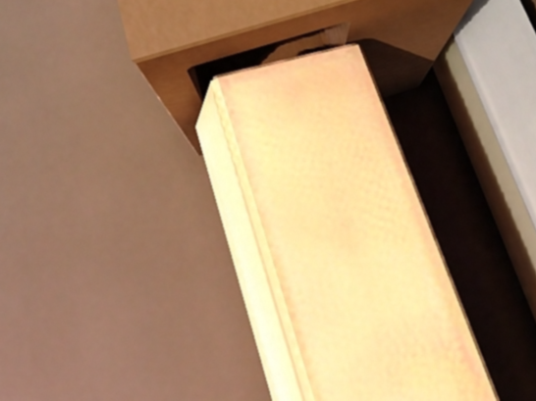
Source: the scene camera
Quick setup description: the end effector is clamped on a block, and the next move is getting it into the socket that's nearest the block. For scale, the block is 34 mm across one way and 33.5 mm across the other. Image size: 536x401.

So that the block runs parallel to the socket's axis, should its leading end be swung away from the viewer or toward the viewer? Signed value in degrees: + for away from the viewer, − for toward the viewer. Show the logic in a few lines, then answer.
If it were straight, the block would be seen about 73° from end-on
It's seen about 74° from end-on
Its back end leans 74 - 73 = 1° away from the viewer, so its leading end points toward the viewer
Answer: 1
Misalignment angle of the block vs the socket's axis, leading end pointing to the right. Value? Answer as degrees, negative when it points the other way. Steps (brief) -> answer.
Leading end at (273, 85)
50 mm back along its center line: (348, 311)
If it were straight, that would be at (345, 312)
The difference has a component of 3.4 px to the right
At about 4.99 px/mm, that's 3.4 / 4.99 = 0.7 mm
Its back end leans asin(0.7 / 50) = 1° that way, so its leading end points to the left
Answer: -1
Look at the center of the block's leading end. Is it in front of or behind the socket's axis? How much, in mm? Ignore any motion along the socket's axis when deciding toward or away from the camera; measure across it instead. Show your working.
Leading end at (273, 85), socket at (272, 71)
Gap along the axis ≈ 2.6 mm
Pushed straight in, it lands at (269, 74)
Its miss has a component of 2.7 px away from the viewer
Scale that way ≈ 1.34 px/mm
Offset = 2.7 / 1.34 = 2.0 mm
Answer: behind, 2.0 mm
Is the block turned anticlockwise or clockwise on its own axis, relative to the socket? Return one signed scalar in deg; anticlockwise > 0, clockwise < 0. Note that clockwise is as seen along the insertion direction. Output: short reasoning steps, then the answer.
Across its leading end, its midline runs from (201, 102) to (339, 68)
Matched to the socket, that would run from (201, 107) to (342, 63)
So it's rolled about 13° clockwise
Answer: -13
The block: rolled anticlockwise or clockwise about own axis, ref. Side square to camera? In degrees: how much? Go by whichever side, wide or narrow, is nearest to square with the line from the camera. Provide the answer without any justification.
clockwise, 17°
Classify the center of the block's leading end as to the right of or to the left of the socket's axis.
left
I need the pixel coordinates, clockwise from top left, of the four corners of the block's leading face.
(210, 75), (361, 40), (320, 92), (194, 125)
